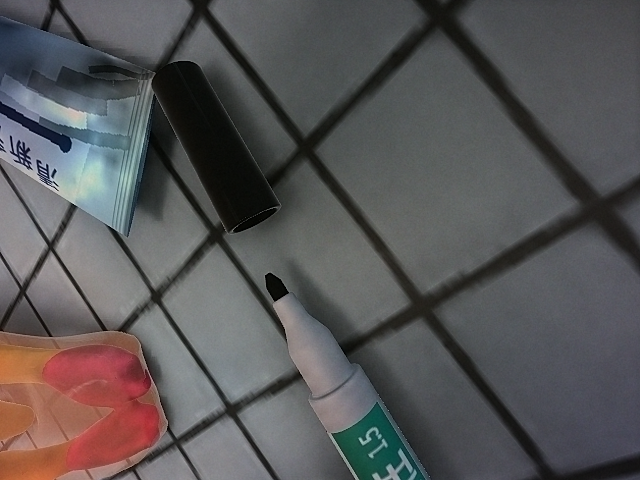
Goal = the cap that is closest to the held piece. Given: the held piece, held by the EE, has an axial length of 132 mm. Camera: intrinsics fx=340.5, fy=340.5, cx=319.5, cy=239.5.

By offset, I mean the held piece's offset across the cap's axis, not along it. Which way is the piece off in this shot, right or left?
It's off to the left.
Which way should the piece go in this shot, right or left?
It should go right.
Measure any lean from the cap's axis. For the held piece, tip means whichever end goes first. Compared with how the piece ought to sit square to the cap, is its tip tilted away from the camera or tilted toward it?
Away from the camera
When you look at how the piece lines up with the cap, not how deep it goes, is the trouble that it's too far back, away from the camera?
Yes
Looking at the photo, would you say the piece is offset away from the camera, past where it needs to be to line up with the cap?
Yes
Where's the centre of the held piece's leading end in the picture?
(267, 273)
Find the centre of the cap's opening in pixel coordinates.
(255, 220)
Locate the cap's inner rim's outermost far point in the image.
(256, 224)
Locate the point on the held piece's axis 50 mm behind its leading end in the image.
(374, 448)
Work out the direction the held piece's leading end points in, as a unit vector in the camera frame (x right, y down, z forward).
[-0.53, -0.84, 0.08]
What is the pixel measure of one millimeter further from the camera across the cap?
0.7
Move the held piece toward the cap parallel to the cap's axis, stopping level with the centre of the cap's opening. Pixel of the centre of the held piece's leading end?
(242, 229)
